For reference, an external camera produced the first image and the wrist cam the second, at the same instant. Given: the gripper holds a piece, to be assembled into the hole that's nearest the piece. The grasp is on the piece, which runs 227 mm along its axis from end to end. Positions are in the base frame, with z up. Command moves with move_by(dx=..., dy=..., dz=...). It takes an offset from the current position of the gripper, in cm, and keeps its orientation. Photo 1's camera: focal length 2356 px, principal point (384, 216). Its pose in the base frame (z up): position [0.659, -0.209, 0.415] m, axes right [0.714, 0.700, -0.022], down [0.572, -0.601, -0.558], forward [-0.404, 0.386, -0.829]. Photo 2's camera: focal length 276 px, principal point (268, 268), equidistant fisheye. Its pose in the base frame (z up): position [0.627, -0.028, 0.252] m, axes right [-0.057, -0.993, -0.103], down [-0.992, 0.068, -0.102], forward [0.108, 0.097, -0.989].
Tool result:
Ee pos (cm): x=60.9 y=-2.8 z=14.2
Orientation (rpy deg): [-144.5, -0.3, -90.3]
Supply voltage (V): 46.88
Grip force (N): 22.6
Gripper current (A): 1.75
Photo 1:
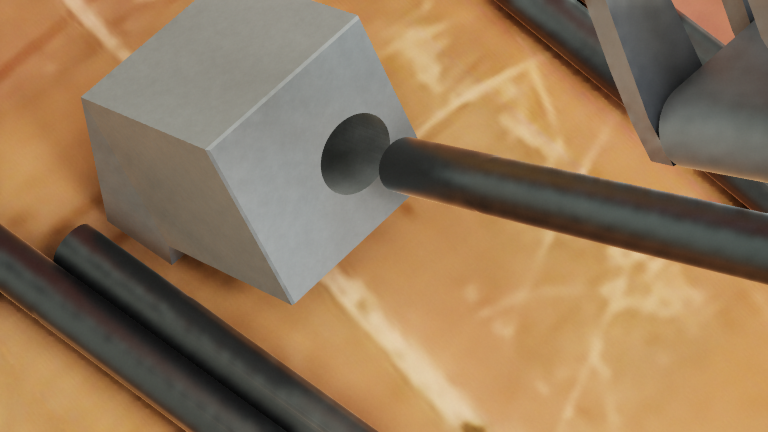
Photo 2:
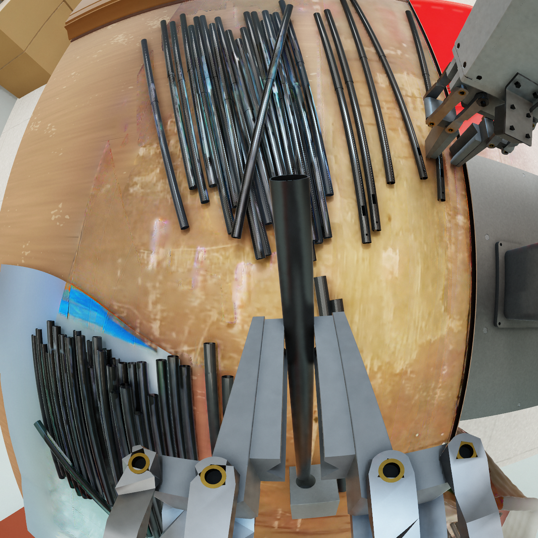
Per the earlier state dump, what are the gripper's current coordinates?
x=60.9 y=-2.8 z=14.2
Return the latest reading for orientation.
[-144.5, -0.3, -90.3]
